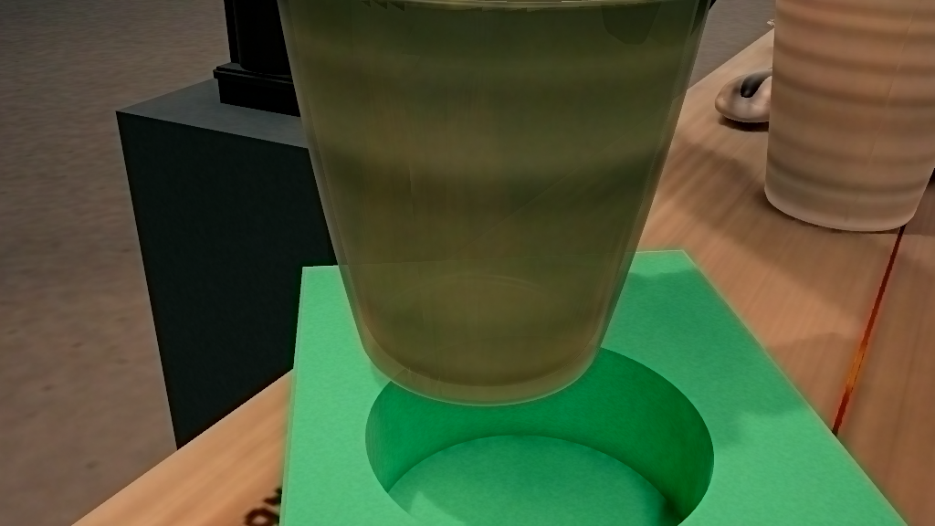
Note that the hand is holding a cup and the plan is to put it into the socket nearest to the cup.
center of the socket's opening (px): [537, 427]
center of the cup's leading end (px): [479, 338]
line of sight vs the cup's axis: 57 degrees
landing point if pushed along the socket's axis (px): [479, 355]
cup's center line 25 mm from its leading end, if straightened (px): [482, 240]

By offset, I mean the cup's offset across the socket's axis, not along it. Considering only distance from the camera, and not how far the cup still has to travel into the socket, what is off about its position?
It is too far from the camera

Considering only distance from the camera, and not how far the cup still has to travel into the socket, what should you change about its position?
Move it closer to the camera

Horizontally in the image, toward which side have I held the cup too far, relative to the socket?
The left.

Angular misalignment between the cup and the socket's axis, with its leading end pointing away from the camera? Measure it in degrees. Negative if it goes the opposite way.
0
